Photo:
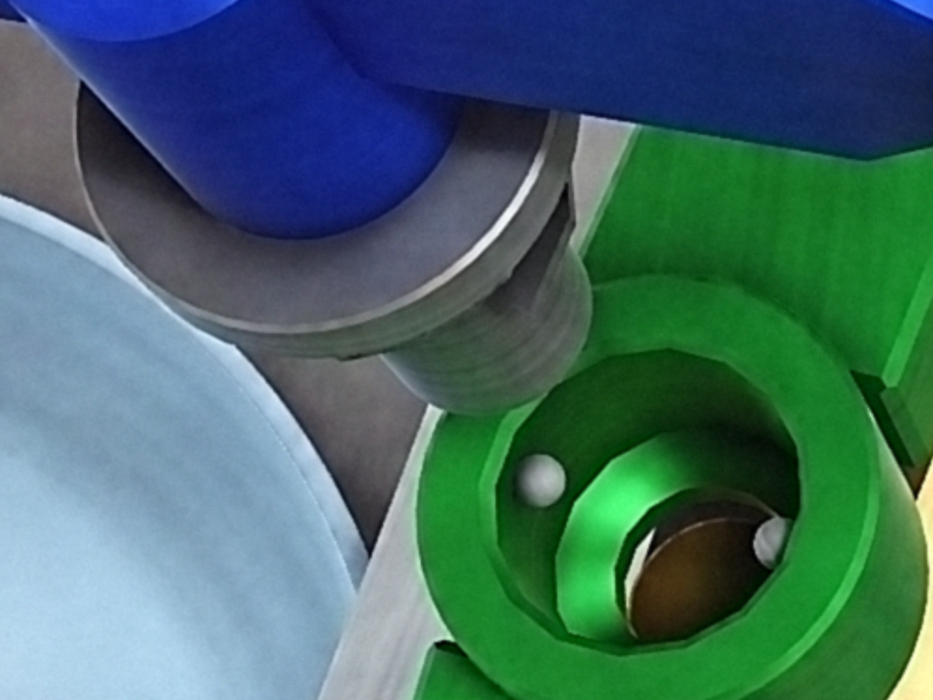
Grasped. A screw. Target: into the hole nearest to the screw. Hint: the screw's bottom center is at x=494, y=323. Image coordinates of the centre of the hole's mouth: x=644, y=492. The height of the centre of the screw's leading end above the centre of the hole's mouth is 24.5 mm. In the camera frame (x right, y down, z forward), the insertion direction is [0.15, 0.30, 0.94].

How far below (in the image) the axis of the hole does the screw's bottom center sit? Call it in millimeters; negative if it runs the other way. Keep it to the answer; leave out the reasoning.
-2

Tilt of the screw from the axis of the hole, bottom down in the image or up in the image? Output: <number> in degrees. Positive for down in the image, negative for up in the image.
-1

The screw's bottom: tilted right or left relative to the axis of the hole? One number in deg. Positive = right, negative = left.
-1

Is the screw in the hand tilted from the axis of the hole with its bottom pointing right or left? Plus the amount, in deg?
1 degree left

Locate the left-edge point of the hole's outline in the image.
x=488, y=500

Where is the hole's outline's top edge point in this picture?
x=649, y=342

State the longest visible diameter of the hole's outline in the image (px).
323

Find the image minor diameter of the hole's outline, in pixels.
290

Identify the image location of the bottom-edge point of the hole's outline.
x=639, y=647

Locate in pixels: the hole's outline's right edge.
x=802, y=484

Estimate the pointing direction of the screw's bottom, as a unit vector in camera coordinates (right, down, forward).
[0.14, 0.28, 0.95]

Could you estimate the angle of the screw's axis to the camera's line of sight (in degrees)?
27

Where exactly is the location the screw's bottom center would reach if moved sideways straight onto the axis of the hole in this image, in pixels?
x=535, y=347
